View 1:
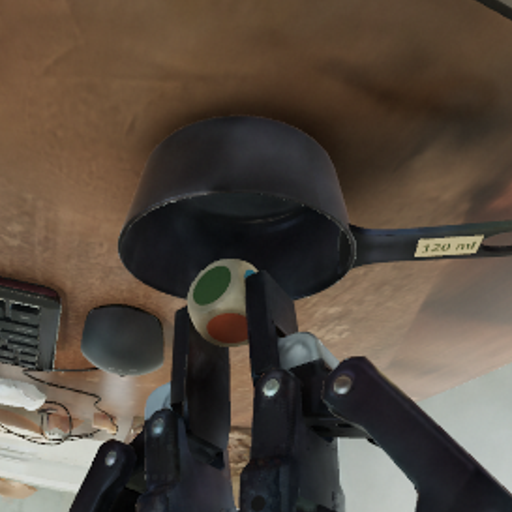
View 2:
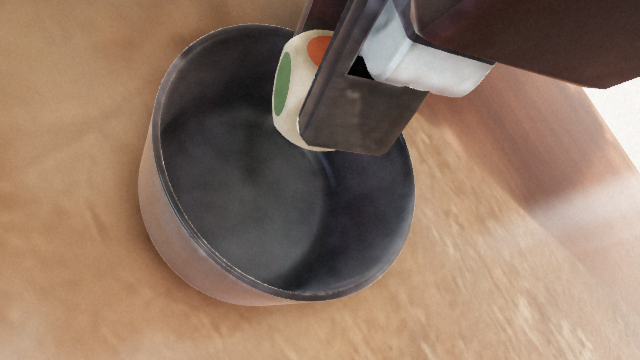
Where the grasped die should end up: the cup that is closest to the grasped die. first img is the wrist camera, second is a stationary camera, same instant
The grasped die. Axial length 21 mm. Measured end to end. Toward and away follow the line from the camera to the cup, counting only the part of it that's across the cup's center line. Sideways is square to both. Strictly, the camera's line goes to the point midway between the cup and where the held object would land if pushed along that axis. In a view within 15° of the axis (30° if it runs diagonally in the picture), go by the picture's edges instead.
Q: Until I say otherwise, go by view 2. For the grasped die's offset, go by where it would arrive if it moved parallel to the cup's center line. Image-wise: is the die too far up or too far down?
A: Too far up
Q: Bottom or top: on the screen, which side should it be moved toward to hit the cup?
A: bottom
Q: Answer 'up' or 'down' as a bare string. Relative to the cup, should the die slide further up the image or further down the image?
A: down
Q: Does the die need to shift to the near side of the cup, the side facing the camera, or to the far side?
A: far
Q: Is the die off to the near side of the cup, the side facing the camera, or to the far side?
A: near
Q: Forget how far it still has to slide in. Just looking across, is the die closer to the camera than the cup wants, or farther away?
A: closer
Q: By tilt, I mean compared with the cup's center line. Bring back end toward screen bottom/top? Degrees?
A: Toward screen bottom, 18°
